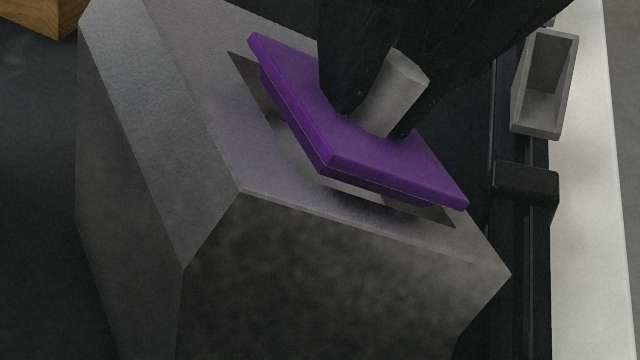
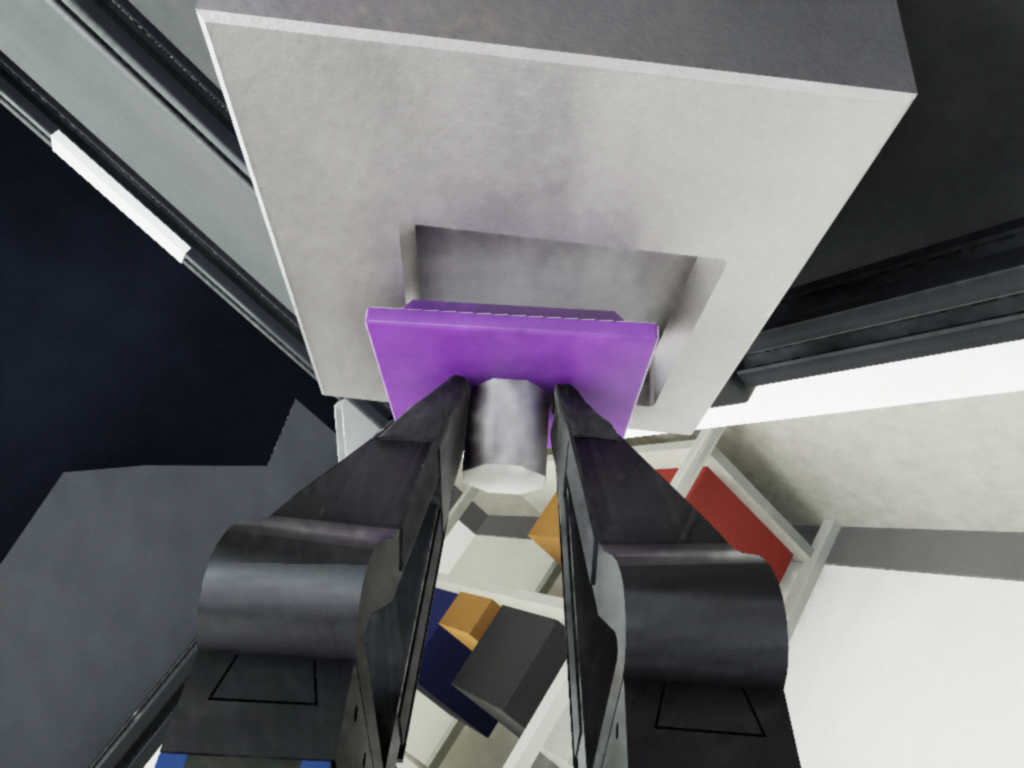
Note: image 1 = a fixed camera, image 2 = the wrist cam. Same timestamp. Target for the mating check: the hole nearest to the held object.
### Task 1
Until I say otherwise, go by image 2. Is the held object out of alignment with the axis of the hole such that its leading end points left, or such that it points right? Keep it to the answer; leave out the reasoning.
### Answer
Left

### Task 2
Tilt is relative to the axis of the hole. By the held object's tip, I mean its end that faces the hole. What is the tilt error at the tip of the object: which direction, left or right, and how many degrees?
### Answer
Left, 1.6°
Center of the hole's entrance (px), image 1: (341, 139)
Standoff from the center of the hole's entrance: 2.1 mm
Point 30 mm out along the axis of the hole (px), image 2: (535, 466)

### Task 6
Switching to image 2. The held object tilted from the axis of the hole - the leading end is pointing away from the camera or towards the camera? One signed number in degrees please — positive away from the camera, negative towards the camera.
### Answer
-1.0

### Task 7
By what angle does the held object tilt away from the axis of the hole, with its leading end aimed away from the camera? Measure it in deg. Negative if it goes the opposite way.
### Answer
-1.0
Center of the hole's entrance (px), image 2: (546, 329)
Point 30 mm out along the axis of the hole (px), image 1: (405, 53)
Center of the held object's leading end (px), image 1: (340, 144)
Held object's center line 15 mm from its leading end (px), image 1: (374, 102)

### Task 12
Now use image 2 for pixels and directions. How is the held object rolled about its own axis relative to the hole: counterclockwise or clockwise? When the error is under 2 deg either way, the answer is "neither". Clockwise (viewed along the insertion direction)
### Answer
Counterclockwise

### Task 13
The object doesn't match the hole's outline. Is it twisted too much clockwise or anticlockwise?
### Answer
anticlockwise
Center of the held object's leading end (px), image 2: (512, 355)

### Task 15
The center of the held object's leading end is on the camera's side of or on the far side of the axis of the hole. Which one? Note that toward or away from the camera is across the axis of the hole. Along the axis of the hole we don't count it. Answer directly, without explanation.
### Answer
Far side

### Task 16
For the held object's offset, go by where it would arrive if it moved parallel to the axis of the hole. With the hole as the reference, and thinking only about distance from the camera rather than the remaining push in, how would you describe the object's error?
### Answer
Further from the camera than the target
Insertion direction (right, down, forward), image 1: [-0.56, 0.74, 0.37]
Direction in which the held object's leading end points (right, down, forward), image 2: [0.06, -0.89, 0.46]
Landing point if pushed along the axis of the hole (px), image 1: (335, 150)
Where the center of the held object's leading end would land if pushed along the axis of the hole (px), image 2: (513, 346)
